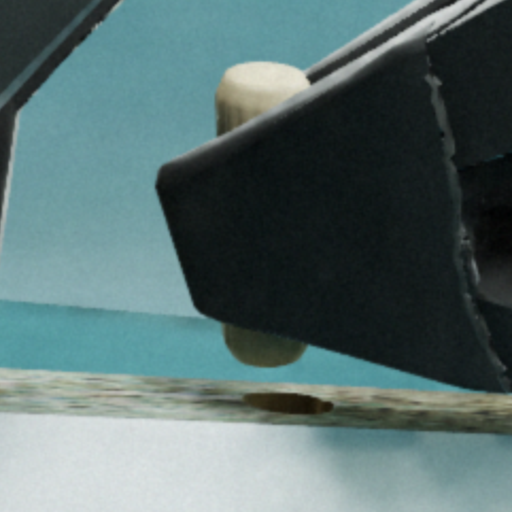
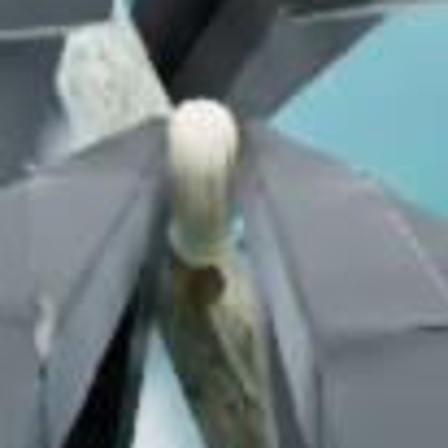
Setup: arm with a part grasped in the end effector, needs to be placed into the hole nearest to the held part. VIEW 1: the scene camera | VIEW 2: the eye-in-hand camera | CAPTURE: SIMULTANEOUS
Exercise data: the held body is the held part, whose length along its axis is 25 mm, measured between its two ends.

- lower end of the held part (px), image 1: (267, 353)
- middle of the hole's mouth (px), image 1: (288, 402)
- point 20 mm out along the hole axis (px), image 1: (300, 173)
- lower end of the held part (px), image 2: (203, 248)
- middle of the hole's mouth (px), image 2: (197, 281)
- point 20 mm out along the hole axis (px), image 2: (241, 181)
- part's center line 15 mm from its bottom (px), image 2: (202, 172)
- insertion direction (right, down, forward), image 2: [-0.29, 0.70, 0.66]
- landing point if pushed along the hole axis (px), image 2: (194, 268)
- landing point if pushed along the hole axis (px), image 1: (265, 400)

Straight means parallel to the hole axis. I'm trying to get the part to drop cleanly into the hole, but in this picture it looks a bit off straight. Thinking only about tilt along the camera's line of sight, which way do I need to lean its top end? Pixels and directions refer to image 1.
Away from the camera

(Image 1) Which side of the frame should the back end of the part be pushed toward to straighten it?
Right

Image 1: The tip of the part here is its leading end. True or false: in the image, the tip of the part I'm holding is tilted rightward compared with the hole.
True

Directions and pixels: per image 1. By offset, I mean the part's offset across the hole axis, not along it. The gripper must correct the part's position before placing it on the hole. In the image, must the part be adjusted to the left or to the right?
To the right

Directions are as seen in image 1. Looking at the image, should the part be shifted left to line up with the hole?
No

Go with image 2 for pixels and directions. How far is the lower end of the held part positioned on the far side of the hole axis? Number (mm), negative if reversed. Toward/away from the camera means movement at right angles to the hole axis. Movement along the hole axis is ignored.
1.7

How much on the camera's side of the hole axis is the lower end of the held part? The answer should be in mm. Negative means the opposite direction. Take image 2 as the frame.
-1.7
